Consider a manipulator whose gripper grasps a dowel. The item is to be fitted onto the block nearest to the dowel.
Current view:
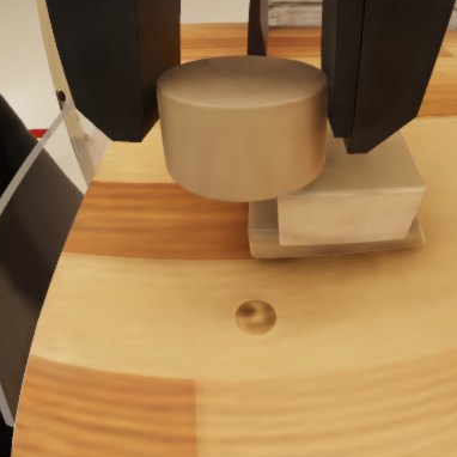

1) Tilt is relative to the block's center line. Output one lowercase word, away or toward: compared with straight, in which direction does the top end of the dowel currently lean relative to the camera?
away

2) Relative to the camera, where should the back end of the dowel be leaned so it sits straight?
Toward the camera

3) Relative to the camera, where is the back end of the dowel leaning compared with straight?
Away from the camera

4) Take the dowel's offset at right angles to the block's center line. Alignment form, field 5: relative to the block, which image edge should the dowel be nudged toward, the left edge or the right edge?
Right edge

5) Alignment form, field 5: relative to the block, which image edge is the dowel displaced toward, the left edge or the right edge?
Left edge

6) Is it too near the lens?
Yes

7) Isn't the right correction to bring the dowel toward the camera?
No

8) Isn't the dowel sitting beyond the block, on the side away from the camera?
No
